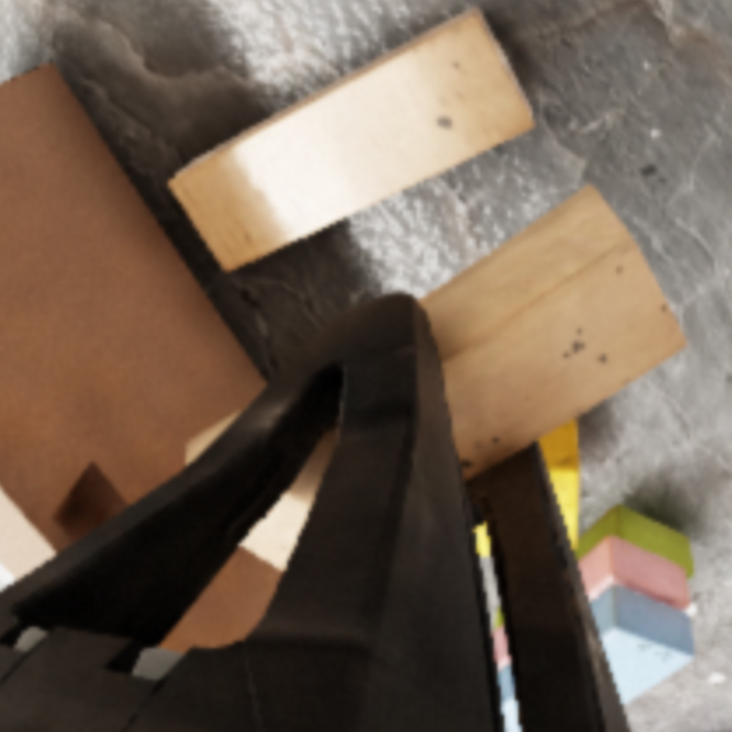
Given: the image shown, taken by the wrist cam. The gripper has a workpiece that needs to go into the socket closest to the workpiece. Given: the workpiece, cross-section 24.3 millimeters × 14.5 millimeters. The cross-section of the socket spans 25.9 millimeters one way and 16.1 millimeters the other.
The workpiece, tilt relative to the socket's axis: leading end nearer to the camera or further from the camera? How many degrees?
3 degrees nearer
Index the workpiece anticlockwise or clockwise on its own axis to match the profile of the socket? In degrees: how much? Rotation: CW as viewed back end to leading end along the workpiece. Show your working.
Across its leading end, its midline runs from (234, 475) to (234, 543)
Matched to the socket, that would run from (242, 482) to (226, 536)
So it's rolled about 16° anticlockwise
=> 16 degrees clockwise
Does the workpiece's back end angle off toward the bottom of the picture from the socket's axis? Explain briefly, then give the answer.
Leading end at (234, 508)
50 mm back along its center line: (497, 360)
If it were straight, that would be at (519, 422)
The difference has a component of 67.2 px toward the top of the picture
At about 6.97 px/mm, that's 67.2 / 6.97 = 9.6 mm
Its back end leans asin(9.6 / 50) = 11° that way, so its leading end points toward the bottom of the picture
=> No
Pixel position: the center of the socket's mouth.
(114, 536)
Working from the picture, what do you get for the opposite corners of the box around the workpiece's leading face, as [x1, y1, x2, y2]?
[181, 440, 282, 572]
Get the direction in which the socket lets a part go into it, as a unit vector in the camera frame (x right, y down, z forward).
[-0.80, 0.40, 0.44]
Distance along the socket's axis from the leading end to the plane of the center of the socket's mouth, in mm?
27.5 mm
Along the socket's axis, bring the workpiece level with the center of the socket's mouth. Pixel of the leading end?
(120, 534)
